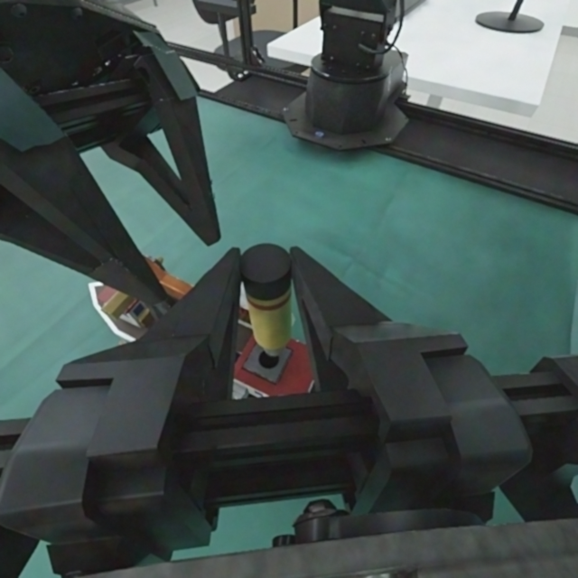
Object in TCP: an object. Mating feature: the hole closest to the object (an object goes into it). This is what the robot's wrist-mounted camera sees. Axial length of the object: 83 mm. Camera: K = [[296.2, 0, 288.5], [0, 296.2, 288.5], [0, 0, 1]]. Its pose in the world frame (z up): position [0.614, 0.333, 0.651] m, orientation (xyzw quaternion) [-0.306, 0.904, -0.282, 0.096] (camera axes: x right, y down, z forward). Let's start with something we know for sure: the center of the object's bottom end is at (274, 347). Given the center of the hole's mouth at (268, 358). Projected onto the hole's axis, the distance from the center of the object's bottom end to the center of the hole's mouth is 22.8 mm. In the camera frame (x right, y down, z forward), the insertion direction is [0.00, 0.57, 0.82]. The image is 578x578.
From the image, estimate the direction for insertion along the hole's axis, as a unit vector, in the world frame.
[0.00, 0.00, -1.00]

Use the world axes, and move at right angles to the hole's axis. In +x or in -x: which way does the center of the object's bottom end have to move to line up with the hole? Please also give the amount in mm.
+x, 5.0 mm

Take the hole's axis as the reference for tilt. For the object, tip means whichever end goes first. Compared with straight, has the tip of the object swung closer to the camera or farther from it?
closer

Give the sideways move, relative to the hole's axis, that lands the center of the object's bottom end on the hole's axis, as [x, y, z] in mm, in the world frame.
[5.0, 1.9, 0.0]

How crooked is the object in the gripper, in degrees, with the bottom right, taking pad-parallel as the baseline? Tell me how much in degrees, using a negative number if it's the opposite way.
2

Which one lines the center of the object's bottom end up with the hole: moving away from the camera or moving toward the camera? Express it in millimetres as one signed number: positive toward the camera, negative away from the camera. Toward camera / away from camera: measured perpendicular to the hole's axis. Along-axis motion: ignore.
-2.3

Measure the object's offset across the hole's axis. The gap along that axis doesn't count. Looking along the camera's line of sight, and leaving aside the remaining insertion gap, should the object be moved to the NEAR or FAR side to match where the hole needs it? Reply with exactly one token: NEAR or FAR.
FAR
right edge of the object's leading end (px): (284, 346)
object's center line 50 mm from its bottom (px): (270, 304)
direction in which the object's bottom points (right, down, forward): [0.01, 0.59, 0.81]
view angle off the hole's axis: 22°
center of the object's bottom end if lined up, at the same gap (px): (266, 345)
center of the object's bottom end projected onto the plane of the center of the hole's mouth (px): (276, 360)
